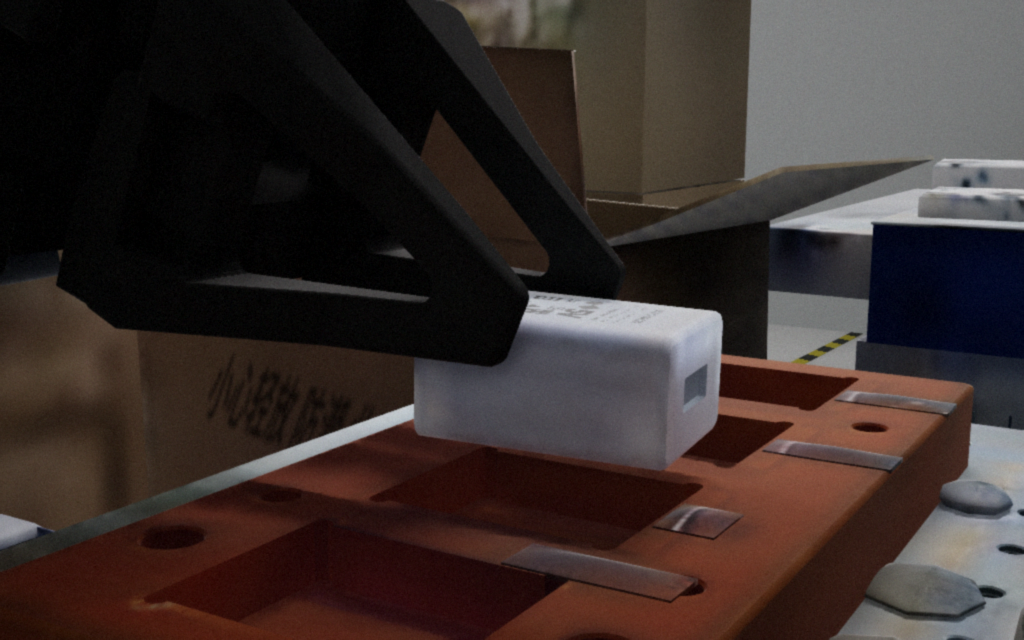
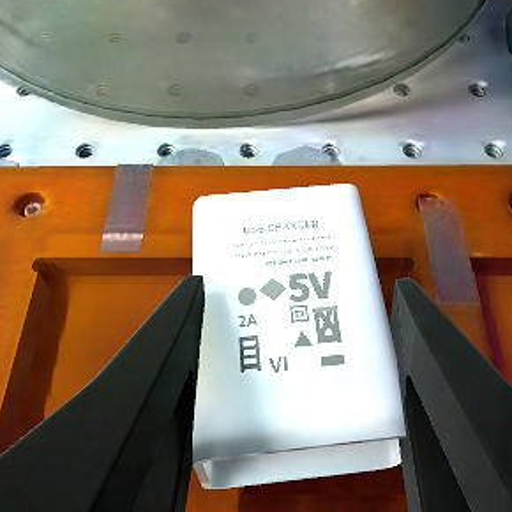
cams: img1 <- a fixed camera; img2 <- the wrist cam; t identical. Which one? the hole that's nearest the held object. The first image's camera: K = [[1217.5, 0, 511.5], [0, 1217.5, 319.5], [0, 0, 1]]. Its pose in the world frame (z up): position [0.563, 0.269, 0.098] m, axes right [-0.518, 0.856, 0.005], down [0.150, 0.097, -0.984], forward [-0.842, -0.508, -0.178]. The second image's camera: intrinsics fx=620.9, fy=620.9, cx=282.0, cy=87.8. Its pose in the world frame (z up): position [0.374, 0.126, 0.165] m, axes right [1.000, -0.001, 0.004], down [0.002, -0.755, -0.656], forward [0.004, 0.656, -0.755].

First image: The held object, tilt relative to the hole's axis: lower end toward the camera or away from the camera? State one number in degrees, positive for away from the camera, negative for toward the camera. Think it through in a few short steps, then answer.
Lower end at (570, 433)
20 mm back along its center line: (572, 324)
If it were straight, that would be at (572, 324)
The difference has a component of 0.1 px toward the camera
At about 1.02 px/mm, that's 0.1 / 1.02 = 0.1 mm
Its upper end leans asin(0.1 / 20) = 0° that way
Answer: 0

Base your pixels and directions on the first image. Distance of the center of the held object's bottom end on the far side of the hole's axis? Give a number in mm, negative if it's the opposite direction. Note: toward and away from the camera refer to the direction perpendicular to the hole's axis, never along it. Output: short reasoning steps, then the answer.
The first image: lower end at (570, 433), hole at (539, 491)
The second image: lower end at (287, 346), hole at (336, 361)
Let g be the gap along the axis, d the offset away from the first image's camera, and s the offset to the right in the first image
s ≈ 5.4 mm
In the first image it looks 10.6 mm out along the axis: 0.95 g + 0.31 d = 10.6
In the second image it looks 0.2 mm out along the axis: 0.31 g - 0.67 d + 0.67 s = 0.2
Solving: g = 8.2 mm, d = 8.9 mm
Answer: +8.9

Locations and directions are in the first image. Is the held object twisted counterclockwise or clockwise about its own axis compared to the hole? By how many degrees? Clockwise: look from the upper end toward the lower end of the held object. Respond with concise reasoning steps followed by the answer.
Across its lower end, its midline runs from (458, 417) to (692, 449)
Matched to the hole, that would run from (465, 414) to (687, 453)
So it's rolled about 6° counterclockwise
Answer: counterclockwise, 6 degrees

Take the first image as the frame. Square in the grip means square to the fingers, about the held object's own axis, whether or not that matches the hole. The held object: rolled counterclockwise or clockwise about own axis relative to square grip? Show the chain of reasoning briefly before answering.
Across its lower end, its midline runs from (458, 417) to (692, 449)
Square in the fingers, that would run from (466, 414) to (686, 454)
So it's rolled about 7° counterclockwise
Answer: counterclockwise
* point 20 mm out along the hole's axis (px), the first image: (540, 380)
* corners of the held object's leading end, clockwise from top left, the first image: (415, 439), (496, 398), (718, 427), (662, 476)
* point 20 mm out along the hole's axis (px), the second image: (344, 326)
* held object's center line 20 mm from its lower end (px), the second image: (289, 305)
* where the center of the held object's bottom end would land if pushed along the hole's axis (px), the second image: (287, 359)
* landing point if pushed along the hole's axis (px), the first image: (569, 477)

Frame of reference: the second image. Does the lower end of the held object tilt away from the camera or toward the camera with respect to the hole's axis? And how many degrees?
toward, 1 degree
